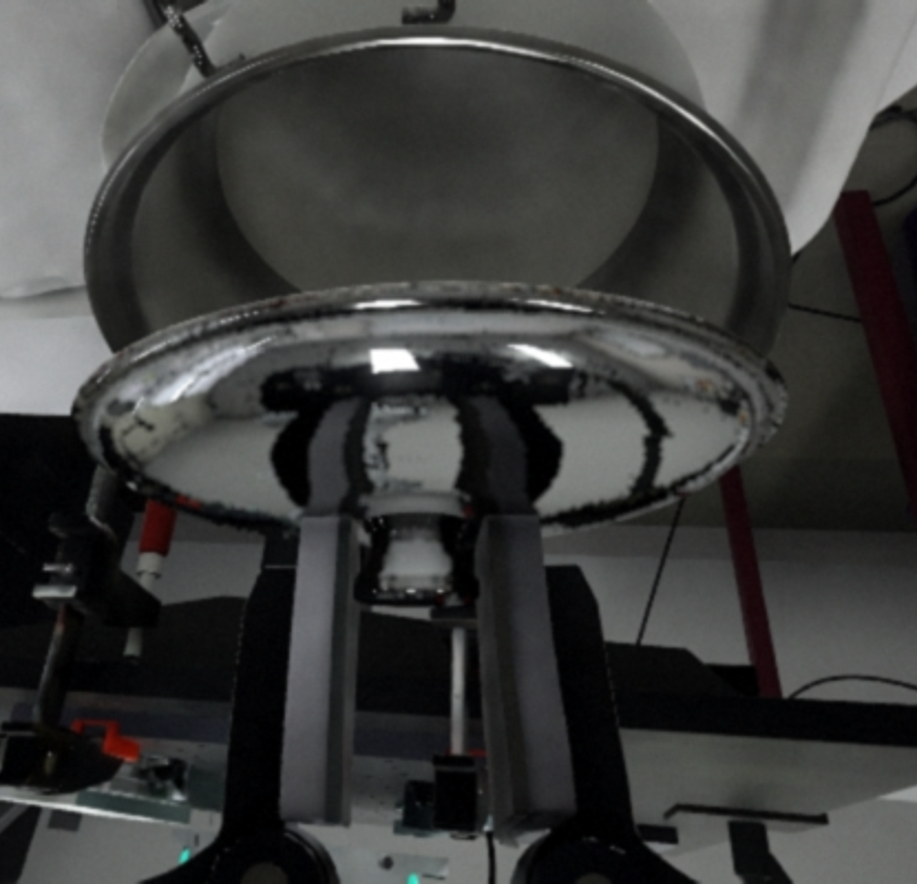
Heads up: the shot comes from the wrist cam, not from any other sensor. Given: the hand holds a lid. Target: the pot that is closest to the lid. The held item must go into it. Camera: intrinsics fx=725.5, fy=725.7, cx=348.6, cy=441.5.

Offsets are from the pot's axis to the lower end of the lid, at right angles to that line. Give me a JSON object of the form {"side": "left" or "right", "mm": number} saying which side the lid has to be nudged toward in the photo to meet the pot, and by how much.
{"side": "left", "mm": 1.0}
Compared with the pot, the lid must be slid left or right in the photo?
Left
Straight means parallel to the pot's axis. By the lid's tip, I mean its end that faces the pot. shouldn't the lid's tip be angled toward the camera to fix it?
no
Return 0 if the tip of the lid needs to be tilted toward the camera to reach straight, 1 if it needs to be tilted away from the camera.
1
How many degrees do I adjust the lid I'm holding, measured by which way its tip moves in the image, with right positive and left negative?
5.1°
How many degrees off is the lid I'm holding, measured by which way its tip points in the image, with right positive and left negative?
-5.1°
